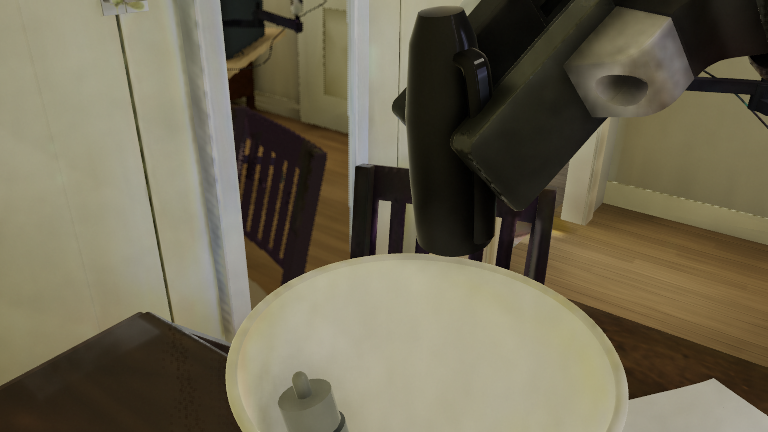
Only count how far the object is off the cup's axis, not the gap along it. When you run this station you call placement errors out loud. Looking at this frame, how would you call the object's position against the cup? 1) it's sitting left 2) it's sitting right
2

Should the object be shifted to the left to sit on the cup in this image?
Yes

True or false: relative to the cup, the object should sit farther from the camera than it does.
False

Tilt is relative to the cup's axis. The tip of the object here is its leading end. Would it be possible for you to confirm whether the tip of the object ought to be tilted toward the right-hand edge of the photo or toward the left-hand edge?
It ought to be tilted toward the left-hand edge.

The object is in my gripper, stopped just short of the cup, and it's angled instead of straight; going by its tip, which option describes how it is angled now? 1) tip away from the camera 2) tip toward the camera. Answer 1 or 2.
1

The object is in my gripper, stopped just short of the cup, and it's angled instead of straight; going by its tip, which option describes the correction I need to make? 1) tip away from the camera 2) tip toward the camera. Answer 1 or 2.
2
